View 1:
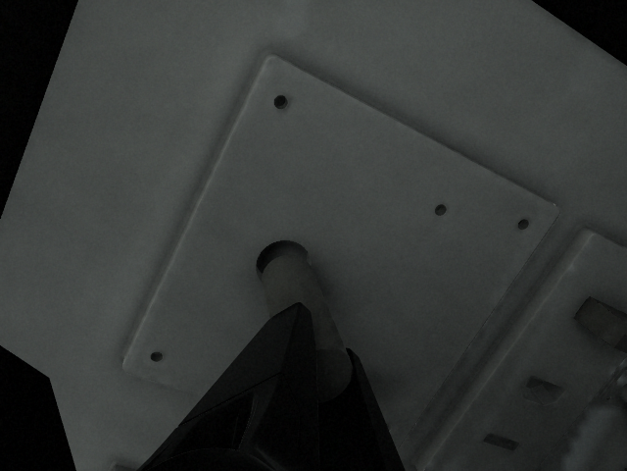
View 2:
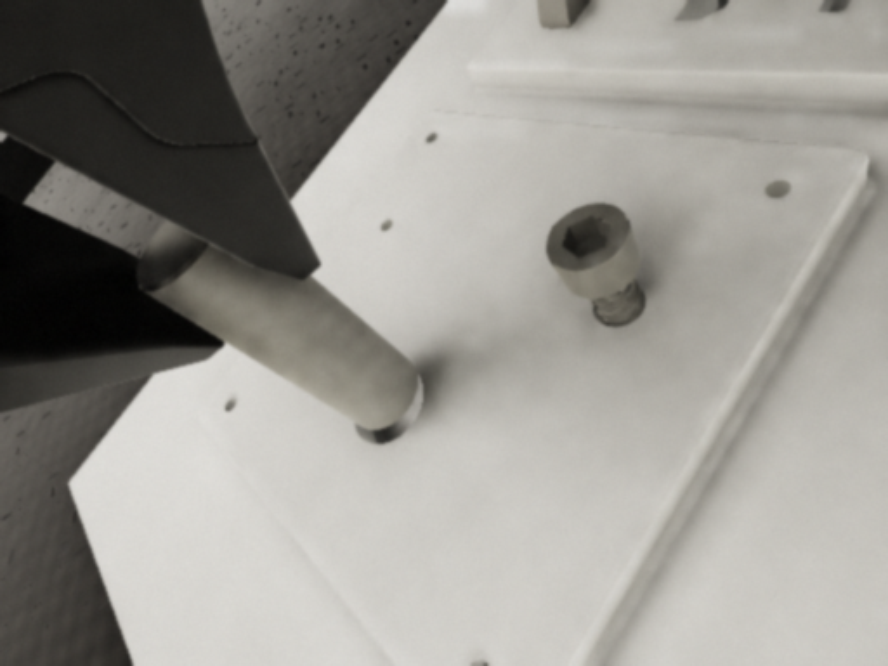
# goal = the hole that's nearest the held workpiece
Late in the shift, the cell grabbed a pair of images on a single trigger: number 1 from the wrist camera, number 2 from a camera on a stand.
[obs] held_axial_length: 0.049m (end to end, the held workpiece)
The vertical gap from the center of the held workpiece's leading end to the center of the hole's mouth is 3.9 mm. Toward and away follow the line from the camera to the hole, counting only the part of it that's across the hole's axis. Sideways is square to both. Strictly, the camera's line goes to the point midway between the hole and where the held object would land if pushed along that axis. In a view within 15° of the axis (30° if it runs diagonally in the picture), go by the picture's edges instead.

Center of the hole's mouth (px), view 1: (283, 266)
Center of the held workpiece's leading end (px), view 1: (287, 277)
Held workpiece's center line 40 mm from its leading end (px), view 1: (311, 353)
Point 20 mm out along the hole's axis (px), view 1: (292, 297)
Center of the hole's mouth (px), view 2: (387, 402)
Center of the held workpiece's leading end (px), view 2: (385, 392)
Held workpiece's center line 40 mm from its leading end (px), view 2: (229, 278)
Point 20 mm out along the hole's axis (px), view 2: (323, 360)
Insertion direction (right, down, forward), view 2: [0.49, 0.48, 0.73]
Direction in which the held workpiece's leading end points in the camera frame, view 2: [0.49, 0.50, 0.72]
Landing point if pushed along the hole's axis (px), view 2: (396, 400)
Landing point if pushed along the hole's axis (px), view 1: (285, 271)
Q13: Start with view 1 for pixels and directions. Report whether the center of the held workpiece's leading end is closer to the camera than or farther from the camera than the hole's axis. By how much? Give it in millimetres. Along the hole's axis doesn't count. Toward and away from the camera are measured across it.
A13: Farther, 2.2 mm
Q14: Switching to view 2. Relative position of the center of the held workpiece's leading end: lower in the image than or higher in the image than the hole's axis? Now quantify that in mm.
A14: Higher, 1.5 mm
